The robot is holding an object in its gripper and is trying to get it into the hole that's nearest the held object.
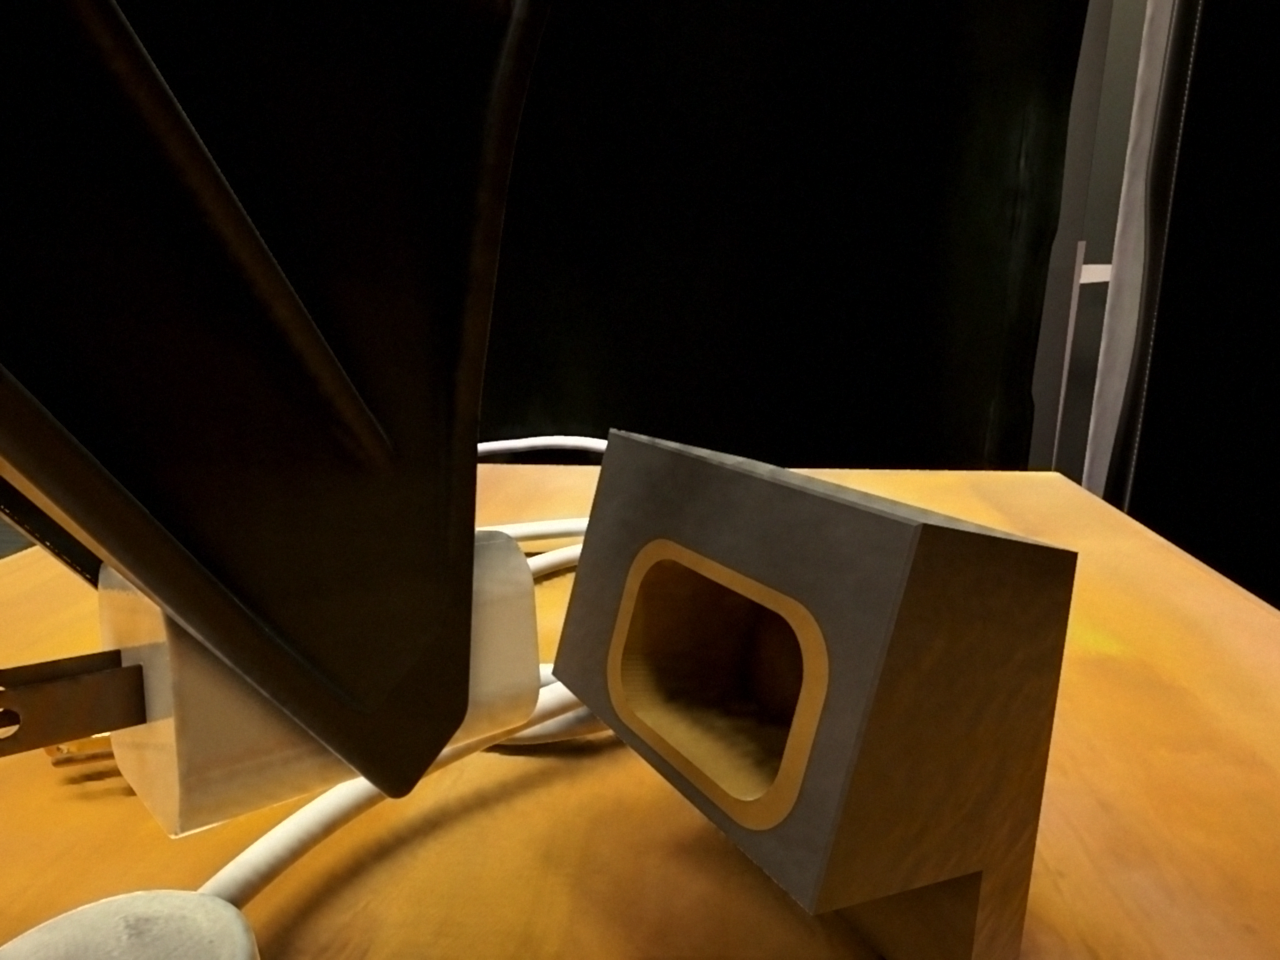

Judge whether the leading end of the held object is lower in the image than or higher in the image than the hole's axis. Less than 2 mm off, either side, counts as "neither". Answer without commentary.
Higher
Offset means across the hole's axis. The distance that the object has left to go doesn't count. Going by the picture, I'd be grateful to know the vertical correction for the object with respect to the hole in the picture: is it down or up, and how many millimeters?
Down, 7 mm
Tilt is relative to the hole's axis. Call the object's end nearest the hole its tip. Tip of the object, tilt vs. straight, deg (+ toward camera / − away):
-6°
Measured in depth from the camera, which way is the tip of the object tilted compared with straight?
Away from the camera
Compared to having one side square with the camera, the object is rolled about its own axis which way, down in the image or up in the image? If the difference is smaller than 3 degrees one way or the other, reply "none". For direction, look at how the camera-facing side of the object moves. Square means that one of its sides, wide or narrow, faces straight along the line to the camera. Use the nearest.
Down
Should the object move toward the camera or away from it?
toward
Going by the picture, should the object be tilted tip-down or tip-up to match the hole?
tip-down
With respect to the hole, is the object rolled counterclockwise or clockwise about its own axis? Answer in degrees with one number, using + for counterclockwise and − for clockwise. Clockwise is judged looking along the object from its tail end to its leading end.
+14
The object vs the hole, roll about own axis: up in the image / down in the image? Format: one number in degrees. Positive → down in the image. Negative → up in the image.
-14
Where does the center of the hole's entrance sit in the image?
(699,668)
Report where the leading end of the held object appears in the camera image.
(457,617)
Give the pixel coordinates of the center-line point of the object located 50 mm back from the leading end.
(38,702)
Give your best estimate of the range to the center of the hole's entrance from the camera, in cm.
14.1 cm
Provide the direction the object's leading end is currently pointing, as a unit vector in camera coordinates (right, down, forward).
[0.73, -0.06, 0.68]
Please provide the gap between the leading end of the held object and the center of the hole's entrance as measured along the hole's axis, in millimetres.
44 mm
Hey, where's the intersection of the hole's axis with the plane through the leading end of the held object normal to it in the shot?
(465,666)
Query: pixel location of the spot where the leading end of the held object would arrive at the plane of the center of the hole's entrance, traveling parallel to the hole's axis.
(685,627)
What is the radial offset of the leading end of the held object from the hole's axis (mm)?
8 mm
